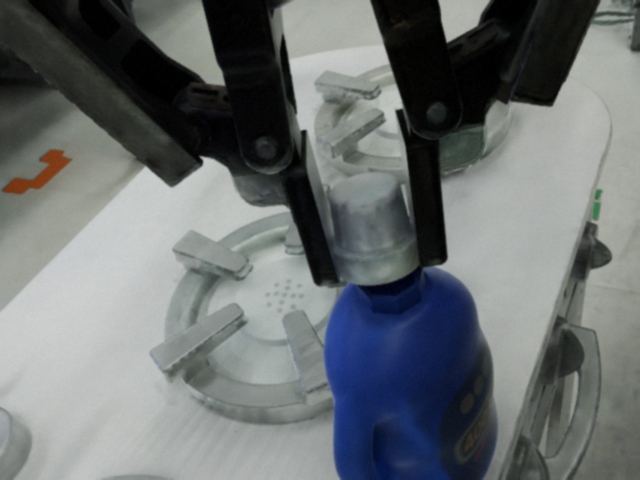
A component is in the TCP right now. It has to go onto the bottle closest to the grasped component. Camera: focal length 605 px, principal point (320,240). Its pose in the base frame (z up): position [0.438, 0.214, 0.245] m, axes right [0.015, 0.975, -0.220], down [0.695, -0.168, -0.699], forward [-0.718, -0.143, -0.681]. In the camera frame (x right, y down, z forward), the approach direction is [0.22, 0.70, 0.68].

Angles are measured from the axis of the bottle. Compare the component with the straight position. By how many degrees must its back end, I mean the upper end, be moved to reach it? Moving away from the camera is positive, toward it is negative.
-14°

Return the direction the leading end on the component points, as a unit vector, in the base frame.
[0.25, 0.01, -0.97]

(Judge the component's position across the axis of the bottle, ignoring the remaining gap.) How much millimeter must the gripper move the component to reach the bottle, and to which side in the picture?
2 mm to the right

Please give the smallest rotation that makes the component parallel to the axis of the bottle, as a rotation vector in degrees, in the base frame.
[-1, 14, 0]
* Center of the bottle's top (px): (388,273)
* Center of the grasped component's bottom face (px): (379,261)
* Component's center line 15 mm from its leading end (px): (369,215)
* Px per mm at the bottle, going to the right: 3.5
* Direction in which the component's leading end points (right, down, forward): [0.23, 0.85, 0.48]
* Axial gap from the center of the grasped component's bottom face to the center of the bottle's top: 5 mm
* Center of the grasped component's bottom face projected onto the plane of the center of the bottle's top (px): (381,273)
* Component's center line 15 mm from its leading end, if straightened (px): (370,223)
